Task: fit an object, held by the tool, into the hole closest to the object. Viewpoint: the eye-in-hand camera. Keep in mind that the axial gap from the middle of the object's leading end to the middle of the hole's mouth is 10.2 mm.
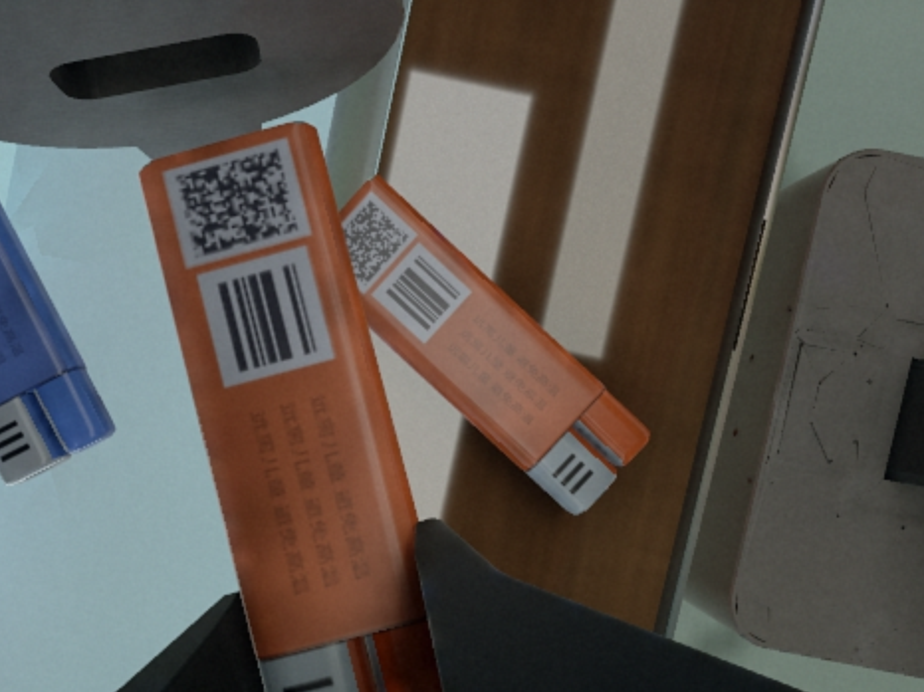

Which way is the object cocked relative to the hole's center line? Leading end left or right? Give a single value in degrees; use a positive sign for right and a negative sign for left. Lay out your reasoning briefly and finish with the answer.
Leading end at [230, 157]
50 mm back along its center line: [319, 509]
If it were straight, that would be at [296, 513]
The difference has a component of 20.9 px right
At about 7.27 px/mm, that's 20.9 / 7.27 = 2.9 mm
Its rear end leans asin(2.9 / 50) = 3° that way, so its leading end points left
Final answer: -3

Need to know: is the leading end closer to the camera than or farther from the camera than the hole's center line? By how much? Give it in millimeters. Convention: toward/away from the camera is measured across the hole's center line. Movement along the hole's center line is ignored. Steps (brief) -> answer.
Leading end at [230, 157], hole at [158, 68]
Gap along the axis ≈ 10.2 mm
Pushed straight in, it lands at [216, 82]
Its miss has a component of 22.0 px farther from the camera
Scale that way ≈ 2.86 px/mm
Offset = 22.0 / 2.86 = 7.7 mm
Final answer: farther, 7.7 mm

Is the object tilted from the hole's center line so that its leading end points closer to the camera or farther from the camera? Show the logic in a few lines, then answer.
If it were straight, the object would be seen about 74° from end-on
It's seen about 66° from end-on
Its rear end leans 74 - 66 = 8° closer to the camera, so its leading end points farther from the camera
Final answer: farther

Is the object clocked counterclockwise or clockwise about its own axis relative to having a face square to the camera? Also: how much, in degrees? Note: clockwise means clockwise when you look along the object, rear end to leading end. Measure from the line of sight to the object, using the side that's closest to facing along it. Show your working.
Across its leading end, its midline runs from [143, 181] to [318, 133]
Square to the camera, that would run from [141, 178] to [318, 137]
So it's rolled about 6° counterclockwise
Final answer: counterclockwise, 6 degrees

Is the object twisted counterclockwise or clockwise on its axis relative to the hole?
counterclockwise

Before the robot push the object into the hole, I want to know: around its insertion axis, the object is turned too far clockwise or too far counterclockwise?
Too far counterclockwise

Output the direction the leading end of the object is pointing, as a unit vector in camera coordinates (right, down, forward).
[-0.25, -0.97, 0.07]

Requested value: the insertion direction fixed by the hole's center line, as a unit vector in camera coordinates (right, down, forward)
[-0.18, -0.98, -0.07]
